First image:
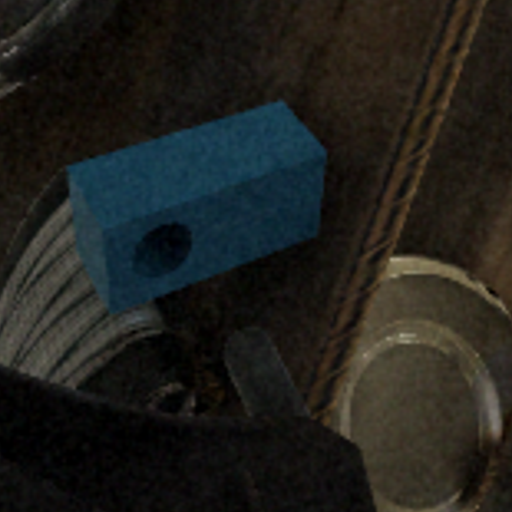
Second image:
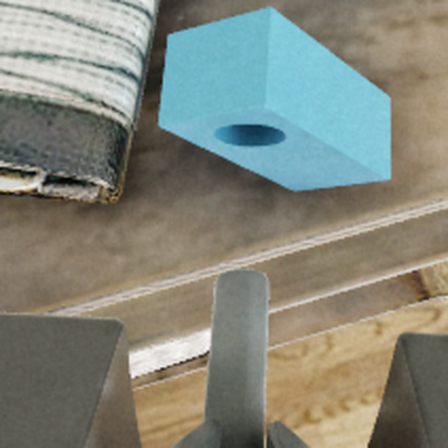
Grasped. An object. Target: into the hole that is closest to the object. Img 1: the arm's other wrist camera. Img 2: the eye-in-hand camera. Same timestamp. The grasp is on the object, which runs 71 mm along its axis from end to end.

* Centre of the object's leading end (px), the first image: (243, 343)
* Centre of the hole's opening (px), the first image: (162, 251)
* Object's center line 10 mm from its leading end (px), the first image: (261, 378)
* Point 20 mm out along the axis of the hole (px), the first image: (202, 314)
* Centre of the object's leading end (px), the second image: (242, 273)
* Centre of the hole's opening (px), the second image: (249, 135)
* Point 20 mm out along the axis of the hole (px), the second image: (243, 227)
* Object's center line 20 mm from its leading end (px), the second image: (236, 373)
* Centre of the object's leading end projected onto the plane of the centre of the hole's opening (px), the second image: (250, 145)
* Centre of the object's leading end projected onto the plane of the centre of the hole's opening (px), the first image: (186, 253)

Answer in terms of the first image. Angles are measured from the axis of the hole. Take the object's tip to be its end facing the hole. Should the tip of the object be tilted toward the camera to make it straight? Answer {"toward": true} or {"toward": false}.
{"toward": true}

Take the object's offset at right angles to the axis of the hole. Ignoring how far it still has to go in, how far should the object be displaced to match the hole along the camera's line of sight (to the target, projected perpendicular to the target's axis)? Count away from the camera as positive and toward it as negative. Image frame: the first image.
-5.3 mm

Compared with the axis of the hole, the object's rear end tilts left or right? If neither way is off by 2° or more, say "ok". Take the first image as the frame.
Left

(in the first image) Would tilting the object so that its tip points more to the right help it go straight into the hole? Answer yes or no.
no
